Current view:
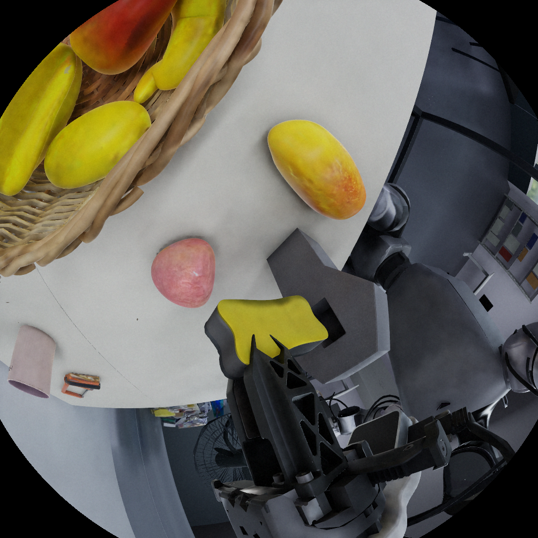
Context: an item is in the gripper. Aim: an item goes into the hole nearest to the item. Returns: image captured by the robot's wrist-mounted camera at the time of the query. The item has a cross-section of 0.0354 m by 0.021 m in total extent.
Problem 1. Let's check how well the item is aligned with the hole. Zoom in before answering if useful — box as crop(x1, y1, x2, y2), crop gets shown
crop(230, 220, 420, 410)
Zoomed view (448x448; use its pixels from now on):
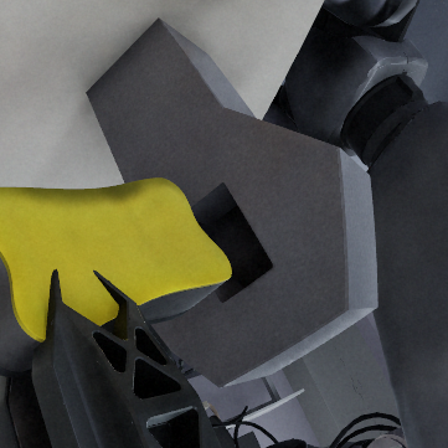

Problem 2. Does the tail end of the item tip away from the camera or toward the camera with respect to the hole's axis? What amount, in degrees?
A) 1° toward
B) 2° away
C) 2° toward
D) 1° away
C

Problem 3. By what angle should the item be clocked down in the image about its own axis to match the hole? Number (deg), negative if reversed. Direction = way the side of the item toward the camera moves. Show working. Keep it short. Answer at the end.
Across its leading end, its midline runs from (156, 203) to (210, 285)
Matched to the hole, that would run from (157, 203) to (209, 285)
So it's rolled about 1° up in the image
Answer: 1

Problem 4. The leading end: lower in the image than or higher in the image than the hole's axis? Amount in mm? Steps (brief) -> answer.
Leading end at (182, 243), hole at (222, 241)
Gap along the axis ≈ 28.3 mm
Pushed straight in, it lands at (229, 253)
Its miss has a component of 10.0 px down in the image
Scale that way ≈ 2.96 px/mm
Offset = 10.0 / 2.96 = 3.4 mm
Answer: lower, 3.4 mm

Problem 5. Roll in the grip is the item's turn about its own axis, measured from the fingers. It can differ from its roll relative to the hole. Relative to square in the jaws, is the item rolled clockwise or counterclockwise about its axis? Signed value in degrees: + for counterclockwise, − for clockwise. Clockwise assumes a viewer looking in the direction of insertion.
1

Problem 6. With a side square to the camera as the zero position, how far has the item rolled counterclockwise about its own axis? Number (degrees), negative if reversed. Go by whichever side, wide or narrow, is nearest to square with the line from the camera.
24

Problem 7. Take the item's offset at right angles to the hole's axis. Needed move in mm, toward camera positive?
-3.7 mm

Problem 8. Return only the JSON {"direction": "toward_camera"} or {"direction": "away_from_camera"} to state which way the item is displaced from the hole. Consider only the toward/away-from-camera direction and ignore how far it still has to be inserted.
{"direction": "toward_camera"}

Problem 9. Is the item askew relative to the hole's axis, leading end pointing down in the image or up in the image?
up

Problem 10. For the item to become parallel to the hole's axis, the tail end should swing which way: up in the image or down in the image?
up
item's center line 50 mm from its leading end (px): (50, 273)
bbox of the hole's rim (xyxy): [178, 180, 274, 304]
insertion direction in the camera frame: [0.69, 0.31, 0.65]
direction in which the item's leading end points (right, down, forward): [0.70, 0.05, 0.71]
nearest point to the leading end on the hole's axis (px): (175, 229)
